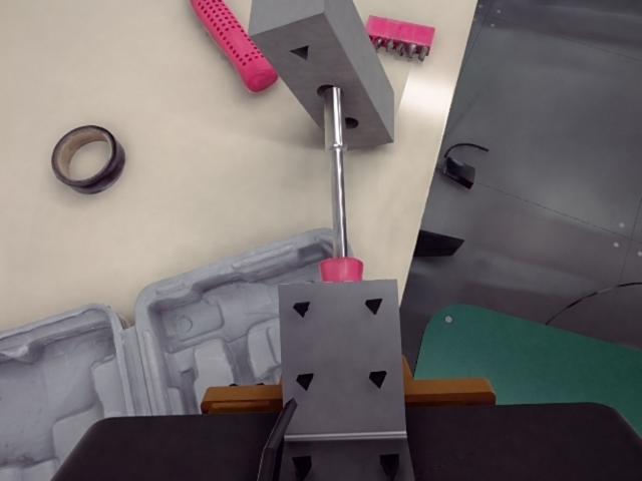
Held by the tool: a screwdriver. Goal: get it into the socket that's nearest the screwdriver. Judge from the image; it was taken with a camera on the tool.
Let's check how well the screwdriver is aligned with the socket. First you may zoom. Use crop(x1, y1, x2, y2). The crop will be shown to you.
crop(280, 50, 390, 160)
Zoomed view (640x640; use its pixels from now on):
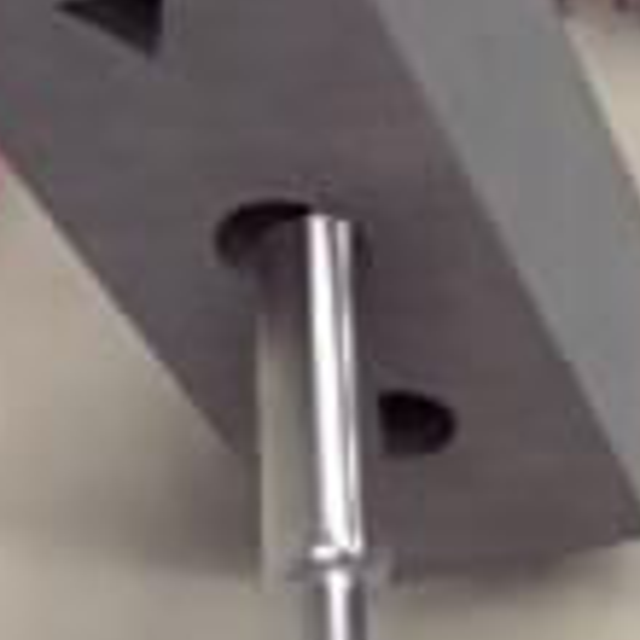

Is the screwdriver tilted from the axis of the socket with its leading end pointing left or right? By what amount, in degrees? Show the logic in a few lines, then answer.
Leading end at x=312, y=251
30 mm back along its center line: x=326, y=554
If it were straight, that would be at x=297, y=555
The difference has a component of 28.7 px right
At about 12.12 px/mm, that's 28.7 / 12.12 = 2.4 mm
Its rear end leans asin(2.4 / 30) = 5° that way, so its leading end points left
=> left, 5 degrees

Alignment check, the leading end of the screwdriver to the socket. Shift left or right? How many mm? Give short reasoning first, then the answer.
Leading end at x=312, y=251, socket at x=278, y=242
Gap along the axis ≈ 2.2 mm
Pushed straight in, it lands at x=313, y=230
Its miss has a component of 35.0 px right
Scale that way ≈ 11.5 px/mm
Offset = 35.0 / 11.5 = 3.0 mm
=> left, 3.0 mm

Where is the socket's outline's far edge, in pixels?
x=276, y=283

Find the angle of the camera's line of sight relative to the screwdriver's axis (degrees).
52 degrees

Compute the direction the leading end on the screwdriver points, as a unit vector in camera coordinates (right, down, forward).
[-0.03, -0.94, 0.33]
